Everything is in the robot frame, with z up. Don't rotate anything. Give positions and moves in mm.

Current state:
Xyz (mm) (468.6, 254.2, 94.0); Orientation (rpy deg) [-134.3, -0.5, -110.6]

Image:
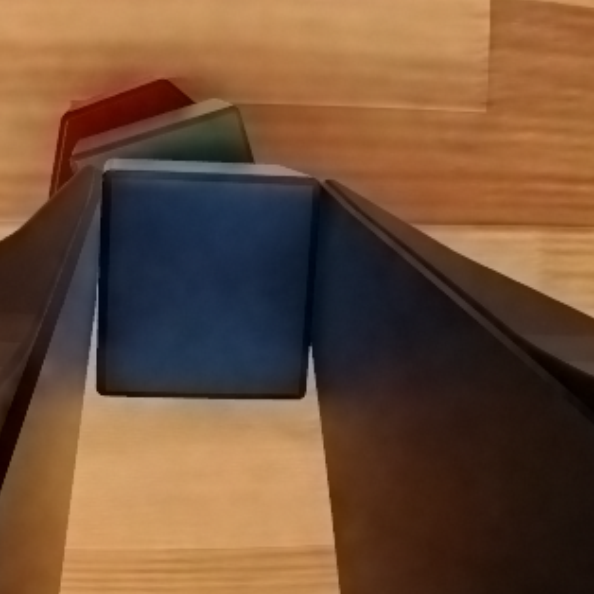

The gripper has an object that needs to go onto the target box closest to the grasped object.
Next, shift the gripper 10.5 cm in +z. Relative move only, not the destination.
(0.0, 0.0, 105.0)
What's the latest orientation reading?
[-134.3, -0.5, -110.6]
